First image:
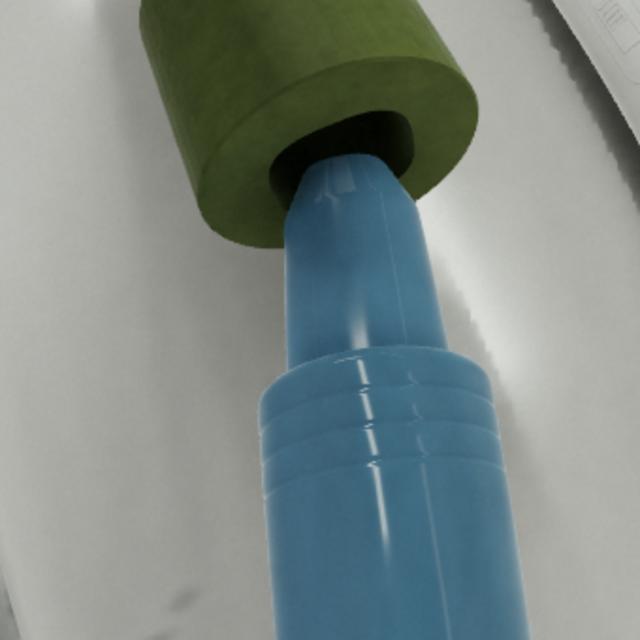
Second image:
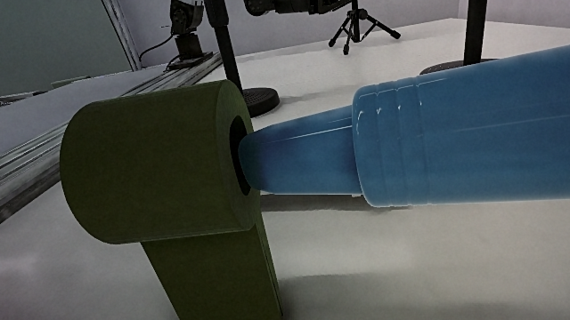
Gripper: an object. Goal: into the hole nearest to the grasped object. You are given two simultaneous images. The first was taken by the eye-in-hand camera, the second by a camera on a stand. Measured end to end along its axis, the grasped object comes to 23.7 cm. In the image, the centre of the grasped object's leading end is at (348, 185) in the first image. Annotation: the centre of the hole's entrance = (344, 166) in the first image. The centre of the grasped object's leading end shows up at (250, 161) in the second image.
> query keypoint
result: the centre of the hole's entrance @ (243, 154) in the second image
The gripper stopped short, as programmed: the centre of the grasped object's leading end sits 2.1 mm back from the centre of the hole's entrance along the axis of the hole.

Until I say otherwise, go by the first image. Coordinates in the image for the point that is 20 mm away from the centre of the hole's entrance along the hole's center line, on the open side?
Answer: (392, 270)
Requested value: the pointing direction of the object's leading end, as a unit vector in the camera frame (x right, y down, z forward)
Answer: [-0.11, -0.96, 0.28]
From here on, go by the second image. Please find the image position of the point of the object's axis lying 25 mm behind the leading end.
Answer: (327, 152)
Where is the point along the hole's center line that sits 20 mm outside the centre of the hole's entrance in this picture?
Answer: (305, 146)
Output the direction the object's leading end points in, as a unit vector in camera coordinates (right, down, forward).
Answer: [-0.92, 0.11, 0.38]
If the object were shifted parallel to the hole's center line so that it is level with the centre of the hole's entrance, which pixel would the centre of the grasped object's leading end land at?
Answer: (244, 162)
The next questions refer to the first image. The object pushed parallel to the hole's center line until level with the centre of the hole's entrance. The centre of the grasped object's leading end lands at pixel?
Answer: (343, 175)
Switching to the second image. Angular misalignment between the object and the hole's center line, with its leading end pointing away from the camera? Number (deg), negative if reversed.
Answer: 16
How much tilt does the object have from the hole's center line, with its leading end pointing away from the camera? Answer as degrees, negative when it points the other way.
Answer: 16
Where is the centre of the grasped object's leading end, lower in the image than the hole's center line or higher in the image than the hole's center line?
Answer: lower
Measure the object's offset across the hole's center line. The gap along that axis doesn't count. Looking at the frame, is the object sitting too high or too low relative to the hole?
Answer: Too low
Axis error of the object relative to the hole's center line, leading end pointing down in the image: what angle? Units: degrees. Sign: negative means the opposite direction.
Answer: -1
